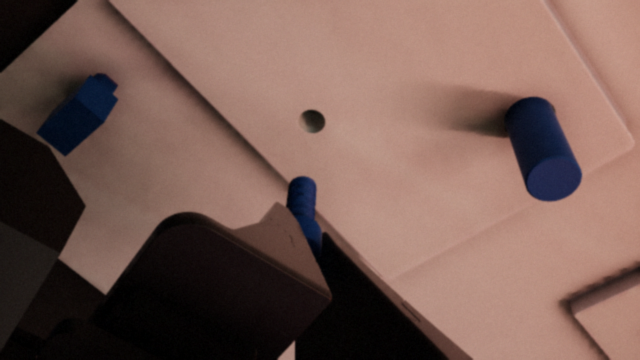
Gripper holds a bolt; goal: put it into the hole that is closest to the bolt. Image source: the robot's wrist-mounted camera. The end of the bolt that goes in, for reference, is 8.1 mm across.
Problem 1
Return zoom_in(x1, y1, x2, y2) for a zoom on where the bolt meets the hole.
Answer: zoom_in(220, 30, 450, 260)
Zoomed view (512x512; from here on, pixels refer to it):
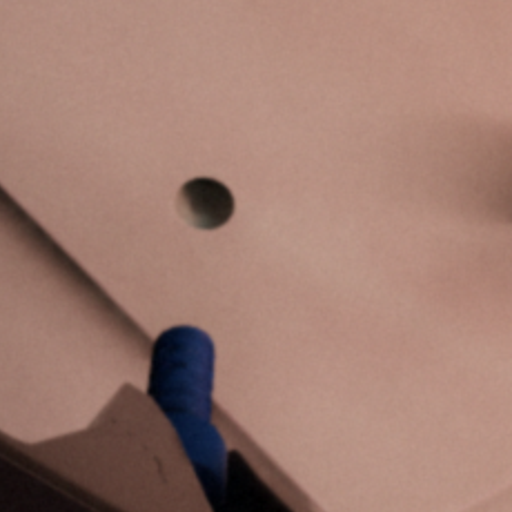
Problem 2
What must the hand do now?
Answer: Move the bolt 3 mm away from the viewer. Then push it straight in.
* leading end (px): (184, 350)
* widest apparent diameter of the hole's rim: 59 px
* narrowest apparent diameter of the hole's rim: 51 px
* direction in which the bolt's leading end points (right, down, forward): [0.04, -0.58, 0.81]
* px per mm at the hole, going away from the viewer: 5.7
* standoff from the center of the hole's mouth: 42 mm
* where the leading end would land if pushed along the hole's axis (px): (204, 189)
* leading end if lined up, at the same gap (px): (184, 366)
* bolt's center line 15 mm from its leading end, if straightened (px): (175, 421)
